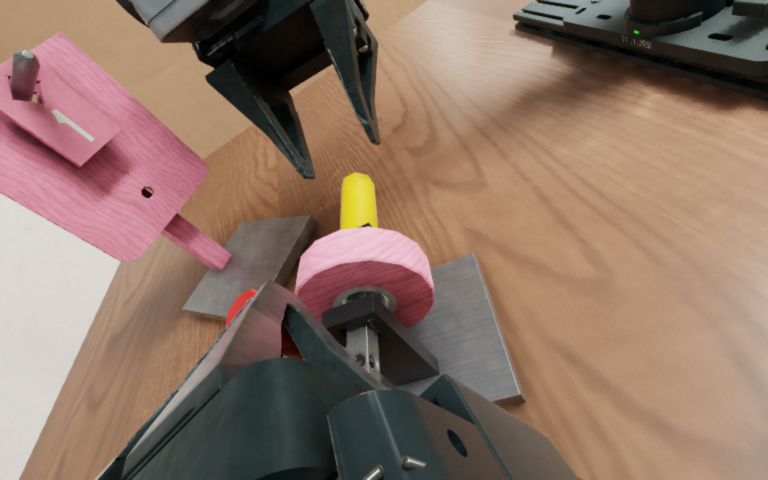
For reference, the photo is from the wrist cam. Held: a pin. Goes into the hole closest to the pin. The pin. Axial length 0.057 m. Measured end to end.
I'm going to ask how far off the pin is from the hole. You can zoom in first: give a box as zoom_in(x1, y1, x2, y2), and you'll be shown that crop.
zoom_in(310, 320, 410, 420)
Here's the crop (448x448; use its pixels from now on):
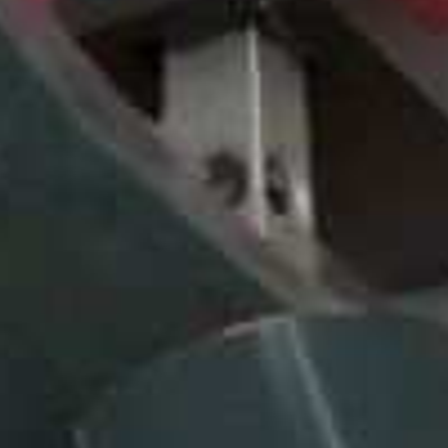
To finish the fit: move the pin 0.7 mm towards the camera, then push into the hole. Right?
No. That move goes the wrong way. Swing the pin's rear end 8.4° up in the image and 5.3° towards the camera, pivoting on its leading end. Shift the pin 0.7 mm away from the camera. Then push it straight in.
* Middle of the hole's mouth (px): (210, 185)
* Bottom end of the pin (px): (201, 178)
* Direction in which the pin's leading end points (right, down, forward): [0.60, 0.50, 0.63]
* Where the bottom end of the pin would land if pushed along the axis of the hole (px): (215, 188)
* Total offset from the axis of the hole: 0.8 mm
